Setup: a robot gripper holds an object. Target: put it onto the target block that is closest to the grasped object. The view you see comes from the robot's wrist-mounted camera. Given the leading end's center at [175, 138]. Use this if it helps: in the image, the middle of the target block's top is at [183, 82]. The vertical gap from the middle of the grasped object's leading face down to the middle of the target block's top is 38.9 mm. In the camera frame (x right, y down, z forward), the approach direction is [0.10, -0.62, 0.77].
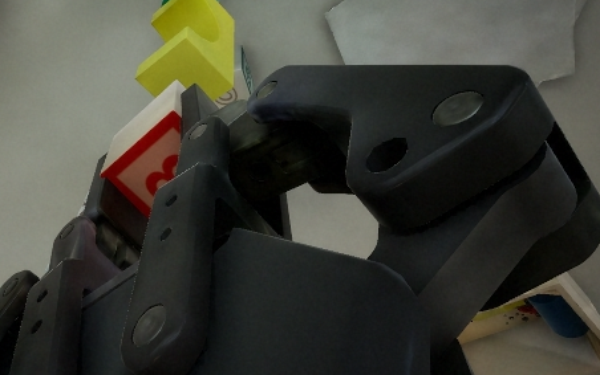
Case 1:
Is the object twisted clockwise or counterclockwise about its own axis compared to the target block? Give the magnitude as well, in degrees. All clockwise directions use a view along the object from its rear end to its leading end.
counterclockwise, 1°
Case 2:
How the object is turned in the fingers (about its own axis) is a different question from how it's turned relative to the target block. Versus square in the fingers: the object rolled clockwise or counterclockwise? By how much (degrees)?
counterclockwise, 3°
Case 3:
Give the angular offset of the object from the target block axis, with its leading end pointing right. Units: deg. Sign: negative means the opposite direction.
-1
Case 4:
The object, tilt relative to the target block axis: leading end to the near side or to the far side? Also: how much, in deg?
far side, 16°
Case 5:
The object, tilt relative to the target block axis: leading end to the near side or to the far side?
far side
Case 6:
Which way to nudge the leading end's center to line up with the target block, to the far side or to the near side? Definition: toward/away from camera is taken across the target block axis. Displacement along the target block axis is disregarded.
far side
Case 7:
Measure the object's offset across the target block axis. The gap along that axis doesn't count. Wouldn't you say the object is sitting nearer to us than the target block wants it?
Yes
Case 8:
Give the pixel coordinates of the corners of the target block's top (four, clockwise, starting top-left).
[133, 79], [186, 36], [234, 86], [182, 123]
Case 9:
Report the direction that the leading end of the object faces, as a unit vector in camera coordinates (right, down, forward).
[0.04, -0.40, 0.92]
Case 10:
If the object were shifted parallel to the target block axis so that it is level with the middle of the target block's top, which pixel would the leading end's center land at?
[184, 78]
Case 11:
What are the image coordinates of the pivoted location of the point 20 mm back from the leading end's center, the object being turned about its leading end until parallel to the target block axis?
[169, 177]
